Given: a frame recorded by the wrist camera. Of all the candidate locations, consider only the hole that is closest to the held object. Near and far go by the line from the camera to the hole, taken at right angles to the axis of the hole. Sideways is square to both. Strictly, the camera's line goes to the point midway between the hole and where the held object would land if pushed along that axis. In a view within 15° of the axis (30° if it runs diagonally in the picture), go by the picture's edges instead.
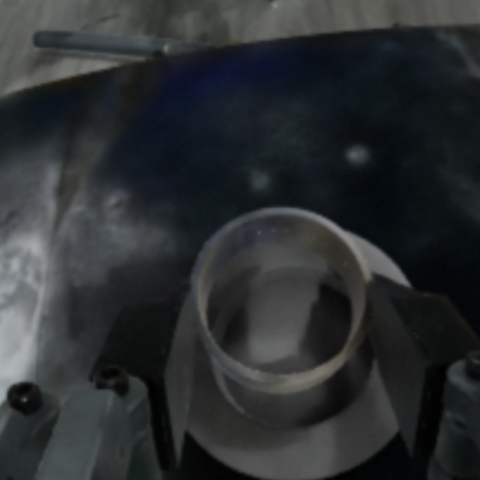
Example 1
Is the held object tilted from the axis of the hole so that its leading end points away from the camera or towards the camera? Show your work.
Leading end at (279,312)
10 mm back along its center line: (280,301)
If it were straight, that would be at (273,301)
The difference has a component of 3.9 px towards the camera
At about 3.76 px/mm, that's 3.9 / 3.76 = 1.0 mm
Its top leans asin(1.0 / 10) = 6° that way, so its leading end points away from the camera
So: Away
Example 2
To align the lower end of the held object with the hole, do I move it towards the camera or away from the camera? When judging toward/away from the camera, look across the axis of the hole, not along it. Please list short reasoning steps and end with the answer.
Leading end at (279,312), hole at (291,344)
Gap along the axis ≈ 5.7 mm
Pushed straight in, it lands at (282,317)
Its miss has a component of 27.8 px away from the camera
Scale that way ≈ 3.47 px/mm
Offset = 27.8 / 3.47 = 8.0 mm
So: Towards
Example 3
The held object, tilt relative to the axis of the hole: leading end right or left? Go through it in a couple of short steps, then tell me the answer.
Leading end at (279,312)
10 mm back along its center line: (280,301)
If it were straight, that would be at (273,301)
The difference has a component of 5.7 px right
At about 3.99 px/mm, that's 5.7 / 3.99 = 1.4 mm
Its top leans asin(1.4 / 10) = 8° that way, so its leading end points left
So: Left
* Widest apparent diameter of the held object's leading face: 162 px
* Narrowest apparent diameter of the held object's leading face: 156 px
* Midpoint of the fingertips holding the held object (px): (278,281)
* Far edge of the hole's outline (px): (254,276)
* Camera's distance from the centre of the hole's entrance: 14.5 cm
